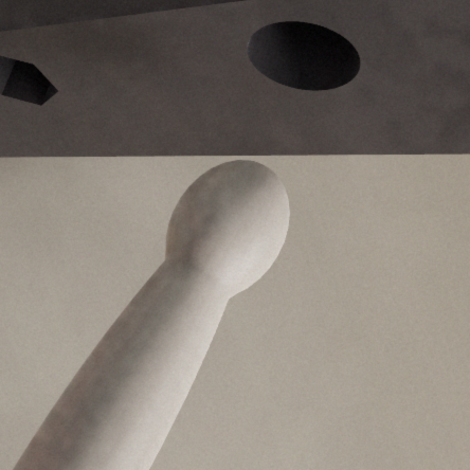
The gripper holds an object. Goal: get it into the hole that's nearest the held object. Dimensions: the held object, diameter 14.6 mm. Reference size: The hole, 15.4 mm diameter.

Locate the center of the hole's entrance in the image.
x=302, y=57
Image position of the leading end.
x=263, y=168
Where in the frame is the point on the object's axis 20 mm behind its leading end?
x=187, y=293
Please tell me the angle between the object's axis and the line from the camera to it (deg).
67
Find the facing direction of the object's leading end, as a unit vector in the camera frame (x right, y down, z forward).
[0.53, -0.82, 0.22]
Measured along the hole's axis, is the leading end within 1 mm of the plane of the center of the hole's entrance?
No
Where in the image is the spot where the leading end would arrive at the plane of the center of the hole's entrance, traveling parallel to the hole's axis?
x=292, y=66
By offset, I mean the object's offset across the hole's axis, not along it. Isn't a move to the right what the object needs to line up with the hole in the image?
Yes
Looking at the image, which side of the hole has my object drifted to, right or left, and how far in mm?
Left, 1 mm
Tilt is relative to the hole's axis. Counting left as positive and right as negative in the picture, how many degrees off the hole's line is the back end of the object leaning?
14°
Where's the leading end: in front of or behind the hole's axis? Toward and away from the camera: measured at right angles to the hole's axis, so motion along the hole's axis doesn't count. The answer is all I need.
Behind
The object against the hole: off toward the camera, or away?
away
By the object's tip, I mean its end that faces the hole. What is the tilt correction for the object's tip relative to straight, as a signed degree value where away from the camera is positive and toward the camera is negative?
+4°
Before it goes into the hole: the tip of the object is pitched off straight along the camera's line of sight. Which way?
Toward the lens
